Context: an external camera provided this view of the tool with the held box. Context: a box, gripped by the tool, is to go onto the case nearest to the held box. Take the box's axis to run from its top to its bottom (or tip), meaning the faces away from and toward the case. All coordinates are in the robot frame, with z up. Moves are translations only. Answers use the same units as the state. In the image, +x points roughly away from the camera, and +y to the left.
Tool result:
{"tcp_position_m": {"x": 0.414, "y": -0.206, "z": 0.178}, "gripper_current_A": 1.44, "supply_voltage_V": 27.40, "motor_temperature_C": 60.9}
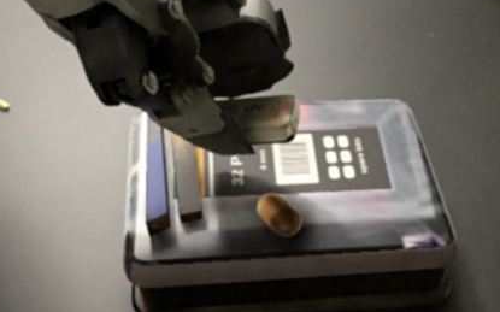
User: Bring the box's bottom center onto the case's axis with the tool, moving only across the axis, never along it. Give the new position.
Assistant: {"x": 0.412, "y": -0.226, "z": 0.178}
